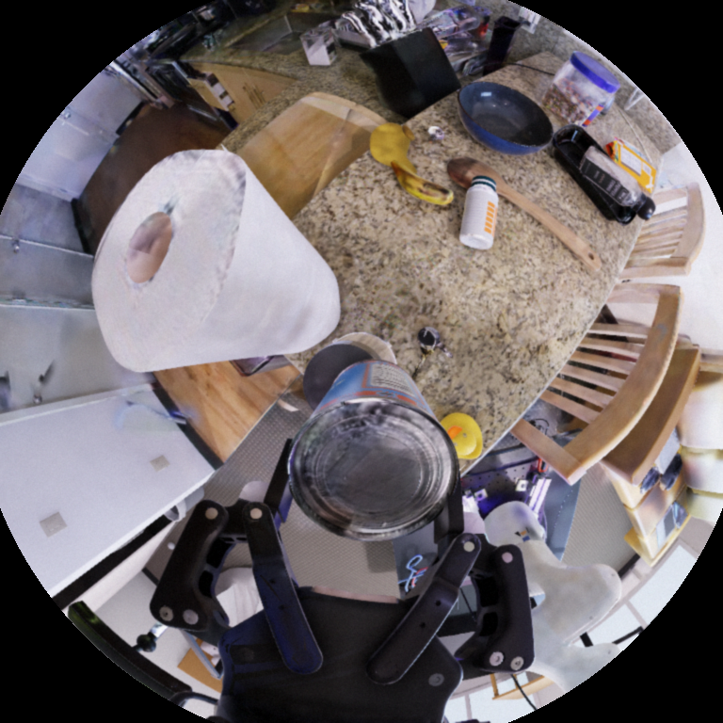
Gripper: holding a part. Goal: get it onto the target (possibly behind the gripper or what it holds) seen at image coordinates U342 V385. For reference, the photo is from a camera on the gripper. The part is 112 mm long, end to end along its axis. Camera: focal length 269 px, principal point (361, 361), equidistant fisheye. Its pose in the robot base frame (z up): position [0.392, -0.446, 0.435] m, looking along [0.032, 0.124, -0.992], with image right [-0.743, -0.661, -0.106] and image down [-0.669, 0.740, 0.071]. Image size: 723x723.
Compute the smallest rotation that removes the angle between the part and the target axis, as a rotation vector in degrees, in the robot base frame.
[1, 5, 0]
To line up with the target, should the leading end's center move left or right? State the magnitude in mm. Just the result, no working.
left, 28.8 mm
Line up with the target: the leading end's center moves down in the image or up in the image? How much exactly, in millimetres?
up, 13.1 mm
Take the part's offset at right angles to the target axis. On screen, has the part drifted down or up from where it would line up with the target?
Down
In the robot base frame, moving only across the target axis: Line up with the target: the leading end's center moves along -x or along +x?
+x
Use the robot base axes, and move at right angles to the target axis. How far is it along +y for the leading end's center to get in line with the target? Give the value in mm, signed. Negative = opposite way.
9.4
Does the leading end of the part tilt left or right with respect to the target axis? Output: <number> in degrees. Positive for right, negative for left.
-3
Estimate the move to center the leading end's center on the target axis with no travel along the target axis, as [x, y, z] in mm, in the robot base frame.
[30.2, 9.4, 0.0]
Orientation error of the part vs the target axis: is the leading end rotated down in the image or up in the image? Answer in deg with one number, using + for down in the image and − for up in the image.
-4
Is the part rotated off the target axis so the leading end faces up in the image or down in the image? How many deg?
up, 4 degrees
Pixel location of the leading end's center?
(374, 404)
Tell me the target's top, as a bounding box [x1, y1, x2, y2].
[302, 343, 383, 425]
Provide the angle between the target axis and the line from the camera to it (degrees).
14 degrees
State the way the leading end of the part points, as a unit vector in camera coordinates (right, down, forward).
[0.05, -0.14, 0.99]
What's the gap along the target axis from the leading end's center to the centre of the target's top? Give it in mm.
Hard to tell when looking along the axis: roughly 0 to 24 mm. A look from the side would settle it.
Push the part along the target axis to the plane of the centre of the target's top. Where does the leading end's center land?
(375, 401)
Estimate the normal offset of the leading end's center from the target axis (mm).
31.6 mm
